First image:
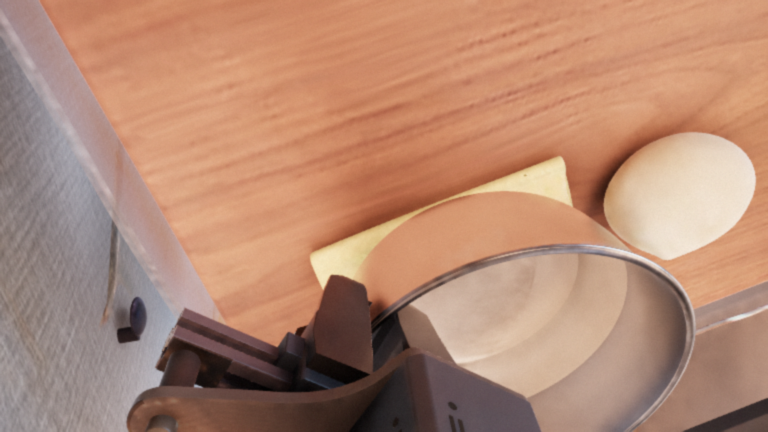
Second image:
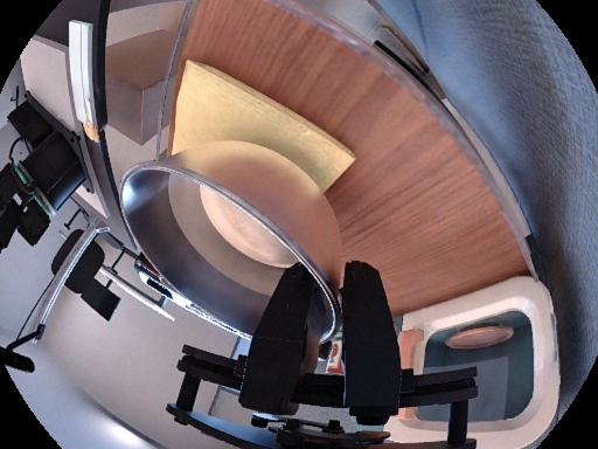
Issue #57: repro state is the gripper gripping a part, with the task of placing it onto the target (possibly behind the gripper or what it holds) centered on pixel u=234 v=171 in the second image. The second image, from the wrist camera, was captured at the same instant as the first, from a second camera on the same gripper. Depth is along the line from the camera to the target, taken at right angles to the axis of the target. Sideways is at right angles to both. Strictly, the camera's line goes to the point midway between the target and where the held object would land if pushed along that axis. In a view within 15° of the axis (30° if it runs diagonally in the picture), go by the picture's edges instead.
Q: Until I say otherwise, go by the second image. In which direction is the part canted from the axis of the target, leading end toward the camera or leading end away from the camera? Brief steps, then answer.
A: Leading end at [258, 216]
30 mm back along its center line: [230, 253]
If it were straight, that would be at [235, 259]
The difference has a component of 1.7 px toward the camera
At about 0.8 px/mm, that's 1.7 / 0.8 = 2.1 mm
Its tail end leans asin(2.1 / 30) = 4° that way, so its leading end points away from the camera
Final answer: away
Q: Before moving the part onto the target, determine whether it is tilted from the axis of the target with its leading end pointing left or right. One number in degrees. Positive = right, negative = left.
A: 7
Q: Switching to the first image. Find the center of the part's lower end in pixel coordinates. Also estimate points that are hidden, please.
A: [470, 287]
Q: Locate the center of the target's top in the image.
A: [468, 307]
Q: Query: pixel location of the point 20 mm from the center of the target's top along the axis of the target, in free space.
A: [484, 337]
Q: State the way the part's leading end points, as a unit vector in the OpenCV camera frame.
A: [-0.17, -0.59, 0.79]
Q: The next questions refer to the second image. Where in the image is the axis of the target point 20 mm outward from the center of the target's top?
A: [218, 192]
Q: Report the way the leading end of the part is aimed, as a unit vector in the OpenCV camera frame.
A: [0.35, -0.64, 0.69]
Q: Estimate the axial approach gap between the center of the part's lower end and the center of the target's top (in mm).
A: 20.1 mm
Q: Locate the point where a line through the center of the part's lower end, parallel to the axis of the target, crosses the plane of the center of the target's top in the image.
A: [270, 193]
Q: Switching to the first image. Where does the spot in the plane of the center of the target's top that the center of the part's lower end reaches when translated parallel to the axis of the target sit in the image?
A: [454, 259]
